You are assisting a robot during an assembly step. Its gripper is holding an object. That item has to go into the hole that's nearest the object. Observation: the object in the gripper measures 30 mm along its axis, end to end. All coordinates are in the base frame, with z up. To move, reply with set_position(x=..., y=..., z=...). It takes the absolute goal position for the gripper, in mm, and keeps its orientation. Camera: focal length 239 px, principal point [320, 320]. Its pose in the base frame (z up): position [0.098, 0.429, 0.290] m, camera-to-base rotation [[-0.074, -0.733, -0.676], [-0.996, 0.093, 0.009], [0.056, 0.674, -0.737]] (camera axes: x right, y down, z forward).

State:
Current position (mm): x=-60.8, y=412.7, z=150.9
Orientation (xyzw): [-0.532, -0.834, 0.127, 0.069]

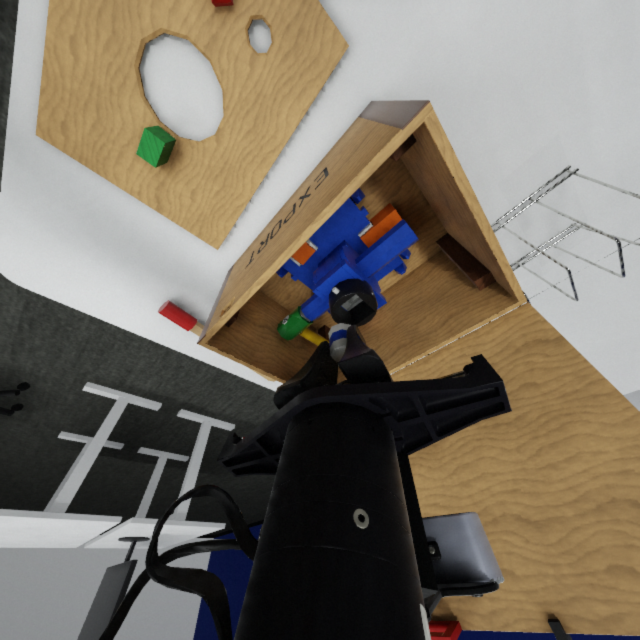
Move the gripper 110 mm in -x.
set_position(x=-170.8, y=412.7, z=150.9)
